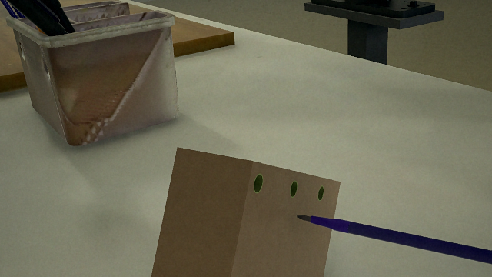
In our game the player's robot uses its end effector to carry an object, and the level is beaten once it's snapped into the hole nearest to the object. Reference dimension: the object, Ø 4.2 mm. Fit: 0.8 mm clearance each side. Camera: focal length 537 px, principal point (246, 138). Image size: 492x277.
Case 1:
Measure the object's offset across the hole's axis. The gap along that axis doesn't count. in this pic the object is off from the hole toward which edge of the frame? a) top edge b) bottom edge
b

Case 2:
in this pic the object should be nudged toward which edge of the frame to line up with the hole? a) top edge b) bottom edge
a
